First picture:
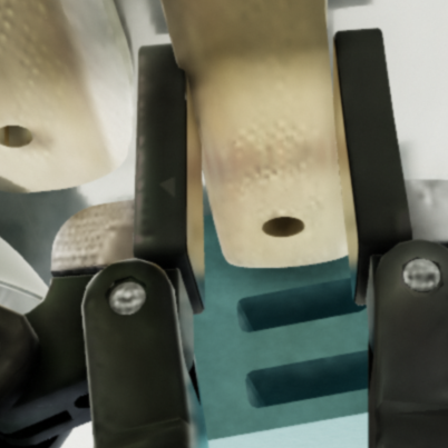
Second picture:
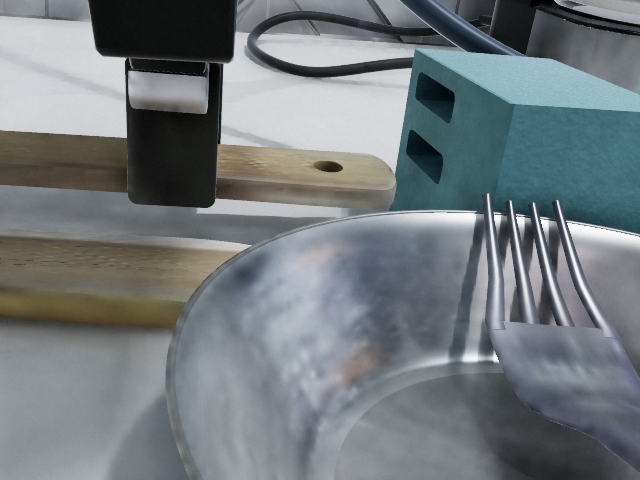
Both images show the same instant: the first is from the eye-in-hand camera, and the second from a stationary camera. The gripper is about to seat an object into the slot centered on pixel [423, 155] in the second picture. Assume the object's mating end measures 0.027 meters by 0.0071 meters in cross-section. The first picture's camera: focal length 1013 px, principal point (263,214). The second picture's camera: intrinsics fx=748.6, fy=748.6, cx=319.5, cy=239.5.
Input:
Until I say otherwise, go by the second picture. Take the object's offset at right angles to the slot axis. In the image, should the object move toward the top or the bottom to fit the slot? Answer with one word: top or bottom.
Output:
top
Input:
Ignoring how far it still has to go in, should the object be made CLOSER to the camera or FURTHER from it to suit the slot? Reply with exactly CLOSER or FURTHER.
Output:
CLOSER
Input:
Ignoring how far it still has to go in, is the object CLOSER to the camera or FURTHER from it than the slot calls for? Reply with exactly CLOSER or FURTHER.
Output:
FURTHER
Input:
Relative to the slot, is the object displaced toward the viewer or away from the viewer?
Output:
Away from the viewer
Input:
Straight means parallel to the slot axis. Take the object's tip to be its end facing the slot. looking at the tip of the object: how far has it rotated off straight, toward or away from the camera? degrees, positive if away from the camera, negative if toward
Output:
-5°
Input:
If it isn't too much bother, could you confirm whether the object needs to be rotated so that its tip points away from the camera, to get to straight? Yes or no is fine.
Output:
Yes
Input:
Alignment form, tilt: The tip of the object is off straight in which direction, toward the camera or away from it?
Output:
The tip is off straight by 5° toward the camera.
